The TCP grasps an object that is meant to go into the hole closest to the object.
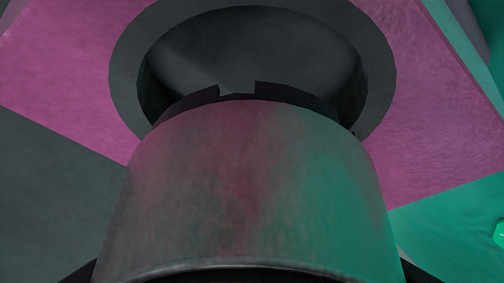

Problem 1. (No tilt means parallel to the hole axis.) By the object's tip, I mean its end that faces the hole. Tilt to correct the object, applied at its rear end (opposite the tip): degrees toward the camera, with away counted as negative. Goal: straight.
-9.9°

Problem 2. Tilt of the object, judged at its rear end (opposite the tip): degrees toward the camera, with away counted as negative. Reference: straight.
9.9°

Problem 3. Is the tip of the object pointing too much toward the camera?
No
